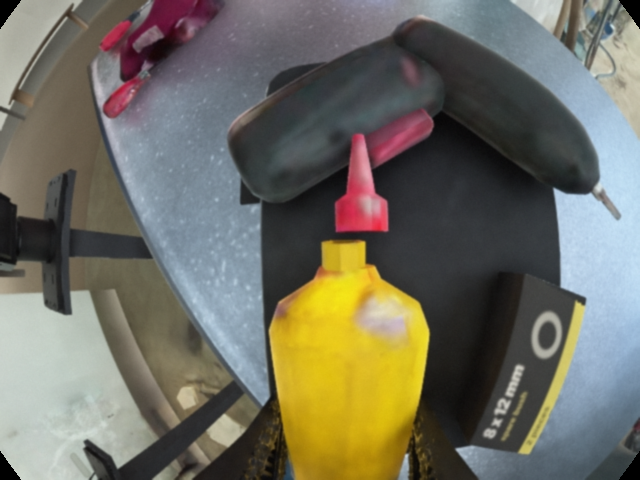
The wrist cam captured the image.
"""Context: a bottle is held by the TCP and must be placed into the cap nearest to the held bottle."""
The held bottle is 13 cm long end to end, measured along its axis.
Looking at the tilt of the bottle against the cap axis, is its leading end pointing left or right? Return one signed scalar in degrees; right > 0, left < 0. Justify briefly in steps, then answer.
Leading end at x=343, y=241
50 mm back along its center line: x=344, y=367
If it were straight, that would be at x=341, y=371
The difference has a component of 2.7 px right
At about 2.55 px/mm, that's 2.7 / 2.55 = 1.1 mm
Its tail end leans asin(1.1 / 50) = 1° that way, so its leading end points left
So: -1
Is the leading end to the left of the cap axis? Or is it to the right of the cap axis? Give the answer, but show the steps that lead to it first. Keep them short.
Leading end at x=343, y=241, cap at x=361, y=230
Gap along the axis ≈ 4.0 mm
Pushed straight in, it lands at x=343, y=230
Its miss has a component of 18.6 px left
Scale that way ≈ 2.74 px/mm
Offset = 18.6 / 2.74 = 6.8 mm
So: Left
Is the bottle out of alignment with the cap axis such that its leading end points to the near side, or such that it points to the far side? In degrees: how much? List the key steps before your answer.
If it were straight, the bottle would be seen about 91° from end-on
It's seen about 95° from end-on
Its tail end leans 95 - 91 = 4° to the far side, so its leading end points to the near side
So: Near side, 4°
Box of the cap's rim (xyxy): [339, 230, 384, 231]
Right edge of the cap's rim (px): x=384, y=230
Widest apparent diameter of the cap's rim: 44 px
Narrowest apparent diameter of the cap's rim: 1 px
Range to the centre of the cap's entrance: 10.0 cm
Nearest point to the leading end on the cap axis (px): x=361, y=241
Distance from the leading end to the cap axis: 10.1 mm
